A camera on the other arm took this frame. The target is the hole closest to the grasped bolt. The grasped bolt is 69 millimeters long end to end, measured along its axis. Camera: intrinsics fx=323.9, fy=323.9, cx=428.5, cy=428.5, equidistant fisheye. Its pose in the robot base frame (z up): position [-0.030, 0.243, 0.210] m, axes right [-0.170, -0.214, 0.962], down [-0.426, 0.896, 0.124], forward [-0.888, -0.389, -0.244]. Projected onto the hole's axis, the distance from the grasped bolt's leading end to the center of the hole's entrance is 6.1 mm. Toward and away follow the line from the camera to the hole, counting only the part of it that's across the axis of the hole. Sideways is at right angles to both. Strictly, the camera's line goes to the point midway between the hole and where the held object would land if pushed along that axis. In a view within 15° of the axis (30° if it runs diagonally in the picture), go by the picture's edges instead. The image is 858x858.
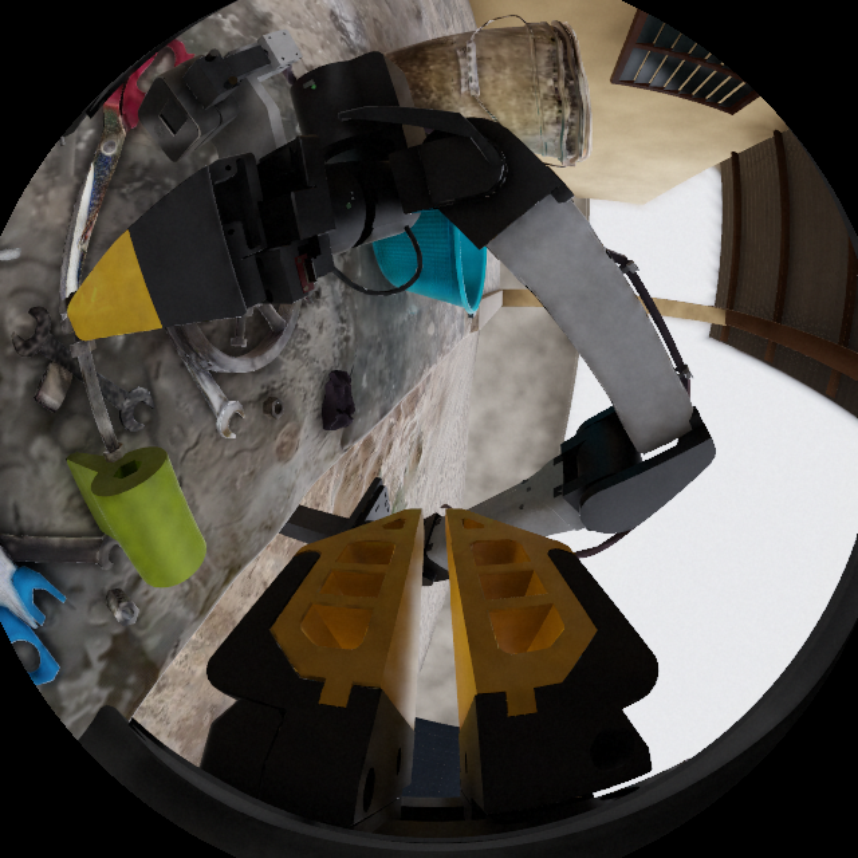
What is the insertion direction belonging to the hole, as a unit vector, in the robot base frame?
[-0.77, 0.64, 0.00]
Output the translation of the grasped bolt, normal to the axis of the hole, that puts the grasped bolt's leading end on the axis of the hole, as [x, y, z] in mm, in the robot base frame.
[-1.2, -1.4, 4.0]
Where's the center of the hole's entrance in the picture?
(127, 469)
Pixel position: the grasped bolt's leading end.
(116, 456)
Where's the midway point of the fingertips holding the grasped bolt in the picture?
(73, 321)
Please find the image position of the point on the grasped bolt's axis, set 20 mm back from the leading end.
(100, 412)
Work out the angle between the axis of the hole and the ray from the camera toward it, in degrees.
69
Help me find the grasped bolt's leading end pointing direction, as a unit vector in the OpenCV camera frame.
[0.01, 0.89, 0.45]
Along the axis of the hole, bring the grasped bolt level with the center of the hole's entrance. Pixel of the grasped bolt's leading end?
(121, 469)
